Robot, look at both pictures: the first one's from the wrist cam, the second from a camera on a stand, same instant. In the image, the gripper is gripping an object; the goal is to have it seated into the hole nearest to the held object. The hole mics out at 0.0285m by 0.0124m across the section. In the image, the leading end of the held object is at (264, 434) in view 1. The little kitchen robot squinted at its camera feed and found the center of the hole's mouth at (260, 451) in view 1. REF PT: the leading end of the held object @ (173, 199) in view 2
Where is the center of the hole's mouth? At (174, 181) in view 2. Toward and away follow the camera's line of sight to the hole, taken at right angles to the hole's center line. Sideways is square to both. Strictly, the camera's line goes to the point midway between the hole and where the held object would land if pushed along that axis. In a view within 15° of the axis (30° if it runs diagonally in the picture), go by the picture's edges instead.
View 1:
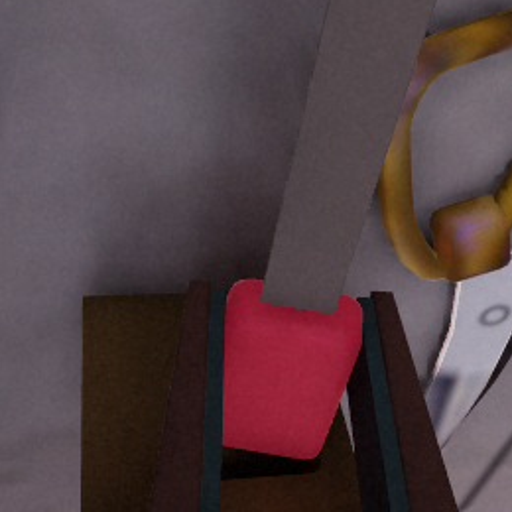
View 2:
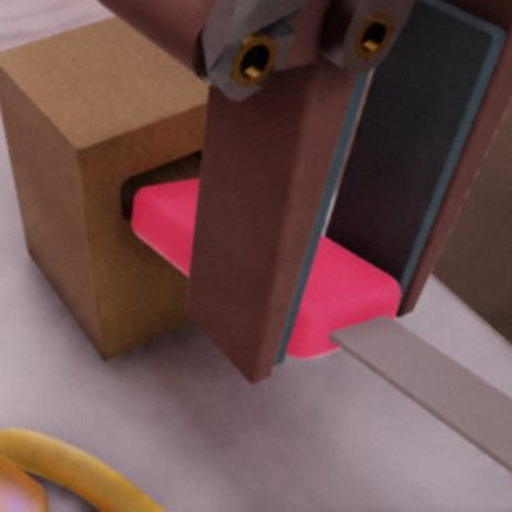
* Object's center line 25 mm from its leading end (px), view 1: (276, 386)
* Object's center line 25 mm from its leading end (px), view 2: (240, 245)
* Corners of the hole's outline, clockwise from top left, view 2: (118, 181), (225, 140), (224, 182), (122, 224)
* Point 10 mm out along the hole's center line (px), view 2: (197, 204)
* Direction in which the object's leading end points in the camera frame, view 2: [-0.51, -0.37, 0.78]
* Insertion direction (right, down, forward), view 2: [-0.47, -0.50, 0.72]
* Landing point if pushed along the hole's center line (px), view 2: (170, 196)
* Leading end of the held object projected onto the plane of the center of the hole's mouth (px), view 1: (263, 437)
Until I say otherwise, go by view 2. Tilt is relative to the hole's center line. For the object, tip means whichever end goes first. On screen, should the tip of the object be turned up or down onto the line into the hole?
up
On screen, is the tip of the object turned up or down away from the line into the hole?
down
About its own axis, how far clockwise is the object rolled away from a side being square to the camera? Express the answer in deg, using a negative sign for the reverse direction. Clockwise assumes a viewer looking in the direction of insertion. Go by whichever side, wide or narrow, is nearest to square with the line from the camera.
-35.5
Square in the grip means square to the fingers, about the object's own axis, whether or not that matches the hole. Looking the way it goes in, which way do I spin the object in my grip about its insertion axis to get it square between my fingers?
Counterclockwise
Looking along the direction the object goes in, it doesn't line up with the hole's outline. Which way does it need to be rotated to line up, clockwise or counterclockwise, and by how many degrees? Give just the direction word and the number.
counterclockwise 15.3
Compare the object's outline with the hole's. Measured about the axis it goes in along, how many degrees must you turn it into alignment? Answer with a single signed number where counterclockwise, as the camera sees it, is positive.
+15.3 degrees
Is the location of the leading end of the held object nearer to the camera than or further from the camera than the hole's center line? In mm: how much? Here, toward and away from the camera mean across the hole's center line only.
2 mm further
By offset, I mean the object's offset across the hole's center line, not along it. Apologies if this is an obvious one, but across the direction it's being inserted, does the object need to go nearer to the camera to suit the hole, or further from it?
nearer
